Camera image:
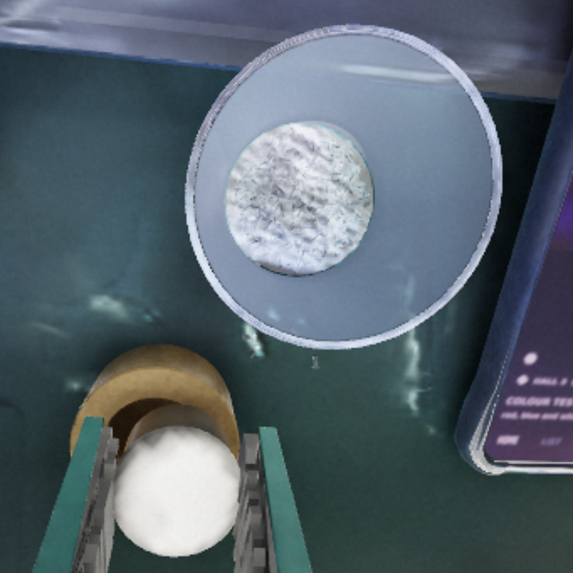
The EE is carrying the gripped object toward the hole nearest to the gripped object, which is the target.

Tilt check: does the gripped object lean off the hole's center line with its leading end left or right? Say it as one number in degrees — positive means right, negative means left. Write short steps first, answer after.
Leading end at [177, 454]
20 mm back along its center line: [177, 490]
If it were straight, that would be at [175, 496]
The difference has a component of 1.1 px right
At about 4.42 px/mm, that's 1.1 / 4.42 = 0.2 mm
Its rear end leans asin(0.2 / 20) = 1° that way, so its leading end points left
So: -1
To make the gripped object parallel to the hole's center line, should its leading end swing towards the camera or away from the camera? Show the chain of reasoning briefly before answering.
Leading end at [177, 454]
20 mm back along its center line: [177, 490]
If it were straight, that would be at [175, 496]
The difference has a component of 6.4 px towards the camera
At about 4.06 px/mm, that's 6.4 / 4.06 = 1.6 mm
Its rear end leans asin(1.6 / 20) = 5° that way, so its leading end points away from the camera
So: towards
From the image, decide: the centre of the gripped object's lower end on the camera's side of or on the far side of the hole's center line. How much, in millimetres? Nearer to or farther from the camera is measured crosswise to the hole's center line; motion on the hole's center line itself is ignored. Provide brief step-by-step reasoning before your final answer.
Leading end at [177, 454], hole at [155, 449]
Gap along the axis ≈ 3.2 mm
Pushed straight in, it lands at [177, 448]
Its miss has a component of 2.6 px towards the camera
Scale that way ≈ 3.41 px/mm
Offset = 2.6 / 3.41 = 0.8 mm
So: camera's side, 0.8 mm
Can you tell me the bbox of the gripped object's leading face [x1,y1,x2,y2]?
[125, 403, 229, 503]
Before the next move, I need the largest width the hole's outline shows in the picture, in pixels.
108 px
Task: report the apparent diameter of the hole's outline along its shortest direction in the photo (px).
100 px
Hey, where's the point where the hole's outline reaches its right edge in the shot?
[209, 453]
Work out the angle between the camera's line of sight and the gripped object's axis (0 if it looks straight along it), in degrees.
23°
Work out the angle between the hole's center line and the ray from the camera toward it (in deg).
27°
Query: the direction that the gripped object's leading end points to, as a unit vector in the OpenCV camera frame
[-0.05, -0.09, 0.99]
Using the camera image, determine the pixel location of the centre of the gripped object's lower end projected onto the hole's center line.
[154, 454]
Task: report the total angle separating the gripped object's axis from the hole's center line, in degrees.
5°
